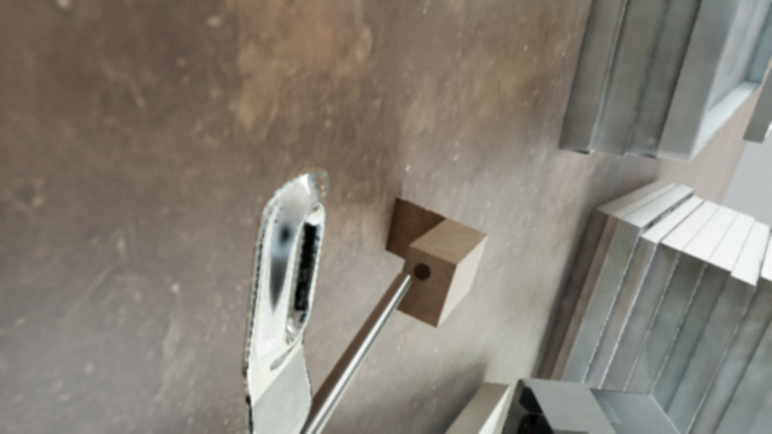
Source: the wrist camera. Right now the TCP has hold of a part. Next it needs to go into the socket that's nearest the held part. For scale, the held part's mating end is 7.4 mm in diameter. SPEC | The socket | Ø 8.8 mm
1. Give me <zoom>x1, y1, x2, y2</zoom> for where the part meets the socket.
<zoom>350, 220, 480, 350</zoom>
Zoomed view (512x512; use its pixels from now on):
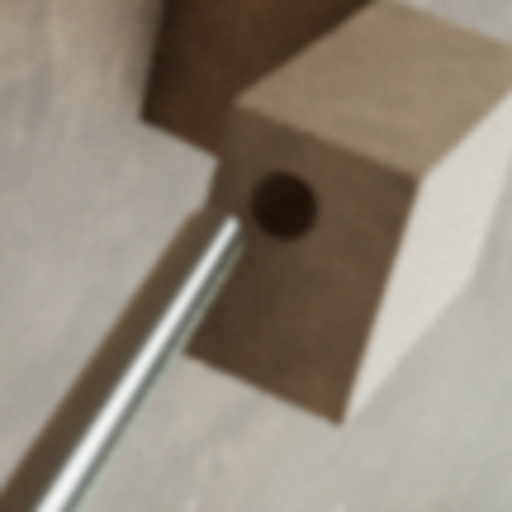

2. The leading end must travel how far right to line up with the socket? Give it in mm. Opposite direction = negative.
2.3

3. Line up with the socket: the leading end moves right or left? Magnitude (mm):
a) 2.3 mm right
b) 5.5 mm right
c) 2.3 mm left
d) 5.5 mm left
a

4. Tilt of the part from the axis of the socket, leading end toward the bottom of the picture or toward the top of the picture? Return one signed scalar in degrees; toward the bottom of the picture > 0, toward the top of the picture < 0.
-4

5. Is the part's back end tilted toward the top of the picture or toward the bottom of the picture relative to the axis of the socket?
down
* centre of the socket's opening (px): (283, 206)
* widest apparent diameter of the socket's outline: 73 px
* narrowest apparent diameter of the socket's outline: 64 px
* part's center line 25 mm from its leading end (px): (152, 329)
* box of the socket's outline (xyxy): [249, 171, 317, 240]
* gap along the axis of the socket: 16.4 mm
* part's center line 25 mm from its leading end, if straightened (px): (123, 309)
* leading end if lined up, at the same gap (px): (232, 249)
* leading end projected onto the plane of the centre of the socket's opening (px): (265, 191)
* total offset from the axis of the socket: 2.8 mm
